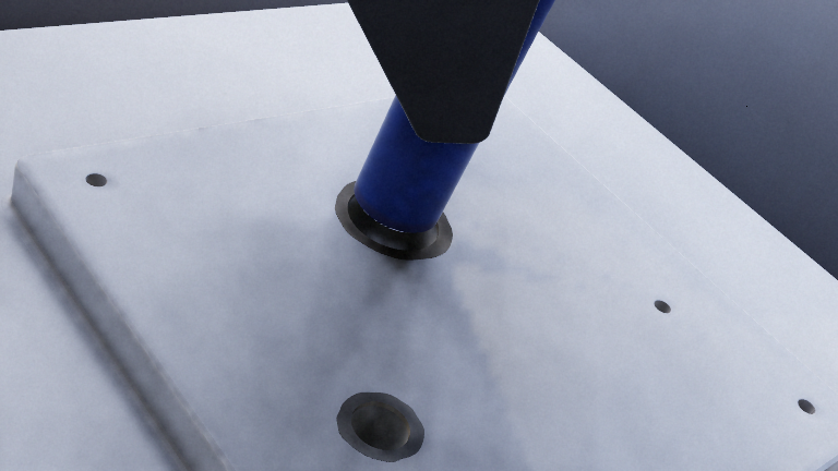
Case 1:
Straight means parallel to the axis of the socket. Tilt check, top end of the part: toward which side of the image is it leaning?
Right
